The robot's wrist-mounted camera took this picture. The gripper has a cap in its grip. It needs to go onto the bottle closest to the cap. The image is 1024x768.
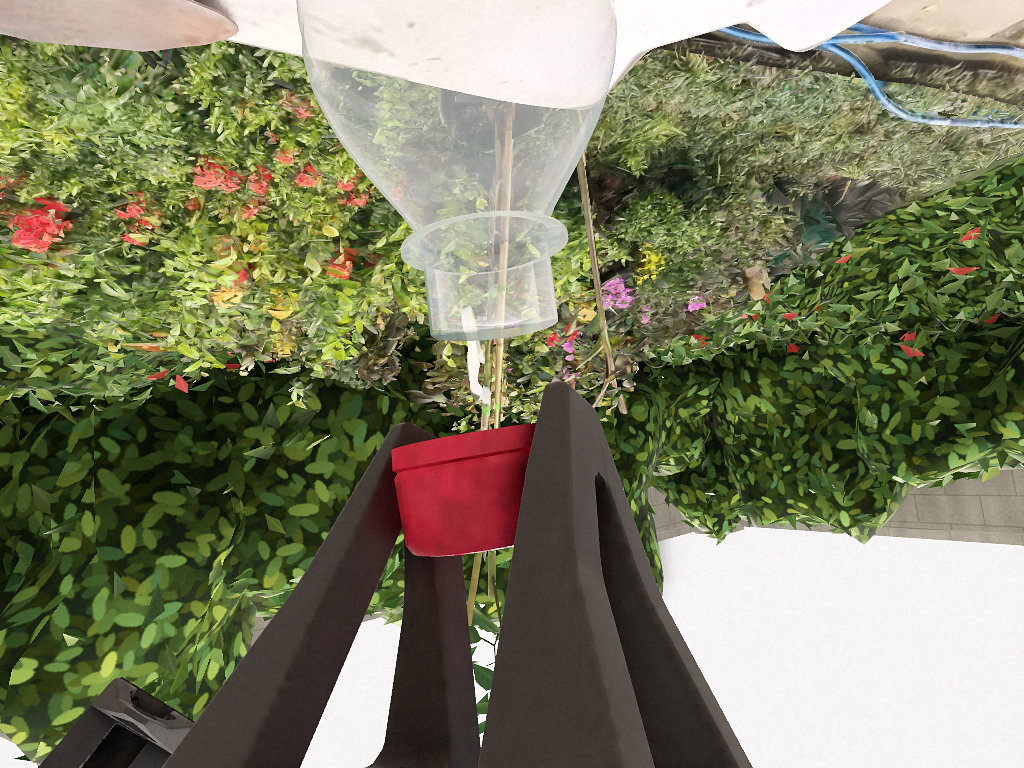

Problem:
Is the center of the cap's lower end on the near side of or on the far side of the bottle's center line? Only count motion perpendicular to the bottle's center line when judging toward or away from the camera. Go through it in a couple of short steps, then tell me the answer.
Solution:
Leading end at (481, 436), bottle at (494, 328)
Gap along the axis ≈ 20.7 mm
Pushed straight on, it lands at (468, 322)
Its miss has a component of 8.7 px to the near side
Scale that way ≈ 1.04 px/mm
Offset = 8.7 / 1.04 = 8.4 mm
Answer: Near side

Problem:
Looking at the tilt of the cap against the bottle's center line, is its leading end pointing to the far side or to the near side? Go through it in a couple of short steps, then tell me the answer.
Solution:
If it were straight, the cap would be seen about 89° from end-on
It's seen about 87° from end-on
Its rear end leans 89 - 87 = 2° to the near side, so its leading end points to the far side
Answer: Far side

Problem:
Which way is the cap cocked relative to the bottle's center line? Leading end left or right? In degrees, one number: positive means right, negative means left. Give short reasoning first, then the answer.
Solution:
Leading end at (481, 436)
10 mm back along its center line: (490, 492)
If it were straight, that would be at (487, 492)
The difference has a component of 2.7 px right
At about 5.69 px/mm, that's 2.7 / 5.69 = 0.5 mm
Its rear end leans asin(0.5 / 10) = 3° that way, so its leading end points left
Answer: -3

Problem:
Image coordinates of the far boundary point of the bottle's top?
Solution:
(494, 339)

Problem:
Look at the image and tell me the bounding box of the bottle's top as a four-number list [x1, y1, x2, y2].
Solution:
[430, 312, 557, 341]

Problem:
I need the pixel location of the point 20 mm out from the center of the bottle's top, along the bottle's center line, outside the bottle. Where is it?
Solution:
(506, 430)

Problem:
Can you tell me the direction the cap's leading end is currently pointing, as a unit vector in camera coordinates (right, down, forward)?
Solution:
[-0.17, -0.98, 0.13]

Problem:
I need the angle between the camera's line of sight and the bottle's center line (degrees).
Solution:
79
